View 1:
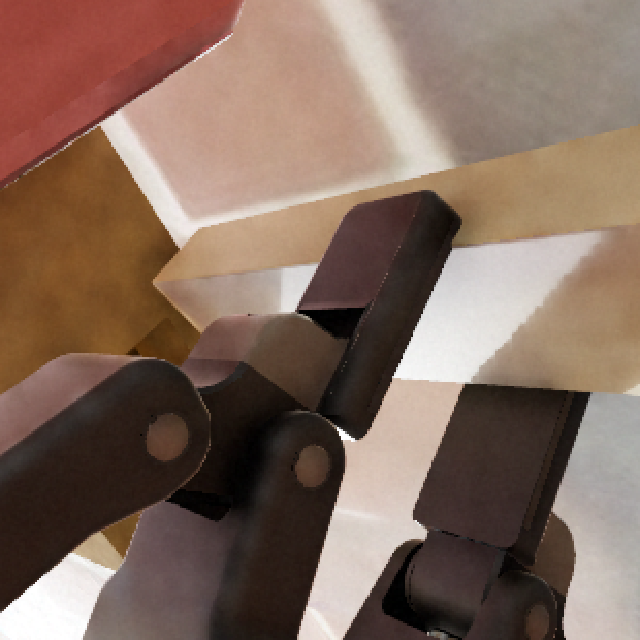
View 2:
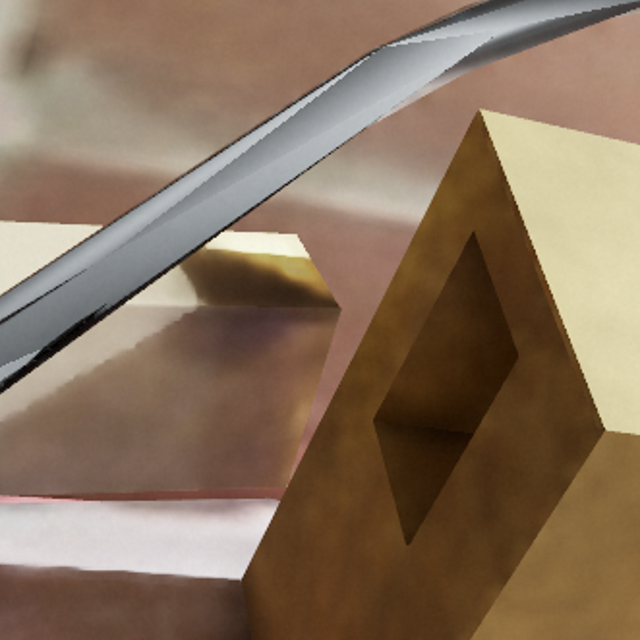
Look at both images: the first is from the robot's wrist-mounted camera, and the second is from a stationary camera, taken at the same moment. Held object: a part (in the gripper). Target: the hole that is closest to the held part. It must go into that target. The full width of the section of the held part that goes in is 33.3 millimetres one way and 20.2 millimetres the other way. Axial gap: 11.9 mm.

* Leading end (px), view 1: [215, 297]
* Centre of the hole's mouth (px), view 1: [173, 400]
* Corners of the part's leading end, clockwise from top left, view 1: [198, 228], [274, 311], [232, 366], [150, 282]
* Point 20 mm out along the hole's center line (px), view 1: [216, 403]
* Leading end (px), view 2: [292, 362]
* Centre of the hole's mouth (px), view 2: [440, 390]
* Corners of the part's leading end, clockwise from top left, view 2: [297, 234], [342, 308], [287, 490], [248, 410]
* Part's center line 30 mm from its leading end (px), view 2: [98, 360]
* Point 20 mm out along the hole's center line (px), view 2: [307, 372]
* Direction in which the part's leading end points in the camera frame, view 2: [0.87, 0.02, 0.50]
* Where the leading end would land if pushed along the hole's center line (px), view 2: [364, 373]
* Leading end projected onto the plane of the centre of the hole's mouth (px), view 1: [190, 300]

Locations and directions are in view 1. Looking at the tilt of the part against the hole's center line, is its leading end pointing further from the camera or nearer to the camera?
Further

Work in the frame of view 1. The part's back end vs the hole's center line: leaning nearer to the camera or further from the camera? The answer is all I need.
Nearer

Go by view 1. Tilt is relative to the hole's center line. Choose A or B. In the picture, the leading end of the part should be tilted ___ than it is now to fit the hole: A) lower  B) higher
A

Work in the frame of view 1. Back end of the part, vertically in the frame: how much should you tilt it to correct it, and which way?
2°, up

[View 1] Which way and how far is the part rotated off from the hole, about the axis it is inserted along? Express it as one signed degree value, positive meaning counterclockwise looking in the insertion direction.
+9°

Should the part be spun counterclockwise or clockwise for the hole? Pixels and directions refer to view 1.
Clockwise

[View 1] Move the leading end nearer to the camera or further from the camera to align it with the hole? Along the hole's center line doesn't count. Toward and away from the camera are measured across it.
Nearer

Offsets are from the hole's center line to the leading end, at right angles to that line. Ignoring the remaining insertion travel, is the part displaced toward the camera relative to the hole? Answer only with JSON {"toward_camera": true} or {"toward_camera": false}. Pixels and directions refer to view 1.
{"toward_camera": false}

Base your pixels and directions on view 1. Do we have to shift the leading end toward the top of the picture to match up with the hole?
No

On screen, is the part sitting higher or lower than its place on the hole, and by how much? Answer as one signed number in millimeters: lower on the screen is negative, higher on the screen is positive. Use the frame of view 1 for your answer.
+27.6 mm

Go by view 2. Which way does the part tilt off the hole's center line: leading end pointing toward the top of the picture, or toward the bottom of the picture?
Up

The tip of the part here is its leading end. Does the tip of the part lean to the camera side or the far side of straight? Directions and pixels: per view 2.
It leans to the far side, by 3°.

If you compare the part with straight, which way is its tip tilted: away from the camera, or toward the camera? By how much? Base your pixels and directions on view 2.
Away from the camera, 3 degrees
